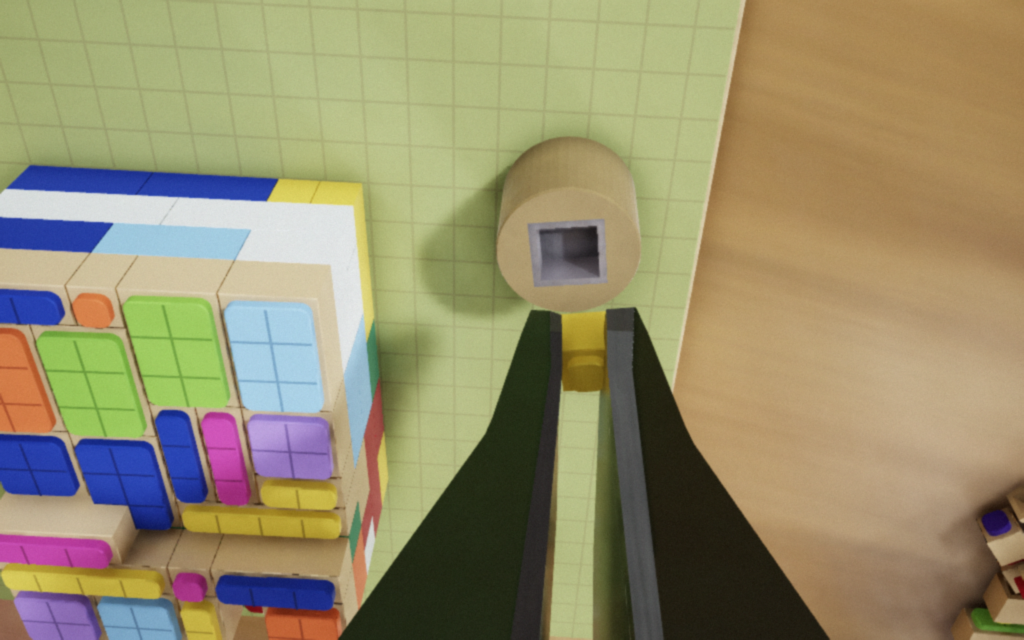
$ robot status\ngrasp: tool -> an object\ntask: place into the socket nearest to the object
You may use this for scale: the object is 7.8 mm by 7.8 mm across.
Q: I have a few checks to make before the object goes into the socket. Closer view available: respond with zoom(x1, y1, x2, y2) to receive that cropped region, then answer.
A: zoom(490, 170, 710, 390)
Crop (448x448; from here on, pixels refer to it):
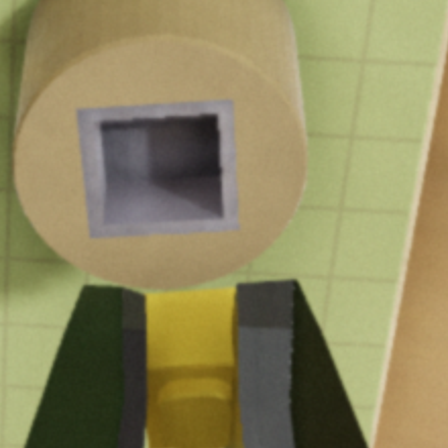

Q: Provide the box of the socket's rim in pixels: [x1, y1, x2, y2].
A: [92, 113, 223, 225]

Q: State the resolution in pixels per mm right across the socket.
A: 11.9

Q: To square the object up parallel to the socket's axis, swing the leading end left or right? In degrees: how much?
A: 0°

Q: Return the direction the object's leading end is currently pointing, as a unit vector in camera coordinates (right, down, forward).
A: [0.06, -0.58, 0.81]

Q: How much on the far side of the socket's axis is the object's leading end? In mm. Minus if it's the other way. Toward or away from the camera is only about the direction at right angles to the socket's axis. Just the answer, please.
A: +3.8

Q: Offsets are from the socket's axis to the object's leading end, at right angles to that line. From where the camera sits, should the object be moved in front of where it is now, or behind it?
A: in front

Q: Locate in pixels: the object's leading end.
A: (195, 331)

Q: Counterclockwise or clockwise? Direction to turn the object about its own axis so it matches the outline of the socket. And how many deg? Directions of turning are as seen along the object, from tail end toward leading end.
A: 1° clockwise

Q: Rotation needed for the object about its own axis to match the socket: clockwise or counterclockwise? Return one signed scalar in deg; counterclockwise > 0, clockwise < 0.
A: -1

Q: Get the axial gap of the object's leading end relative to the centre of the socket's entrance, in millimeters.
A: 17.5

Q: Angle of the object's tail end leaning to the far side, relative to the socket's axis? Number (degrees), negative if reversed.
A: -1

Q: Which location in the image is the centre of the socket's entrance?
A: (159, 170)

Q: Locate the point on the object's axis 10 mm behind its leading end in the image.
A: (196, 412)

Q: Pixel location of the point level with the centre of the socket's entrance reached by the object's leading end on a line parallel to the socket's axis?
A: (193, 208)

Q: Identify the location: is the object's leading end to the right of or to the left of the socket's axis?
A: right

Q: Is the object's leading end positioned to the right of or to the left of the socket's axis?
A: right

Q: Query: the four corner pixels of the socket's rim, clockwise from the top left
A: (92, 121), (217, 113), (223, 218), (103, 225)

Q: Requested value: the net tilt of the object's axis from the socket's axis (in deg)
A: 1
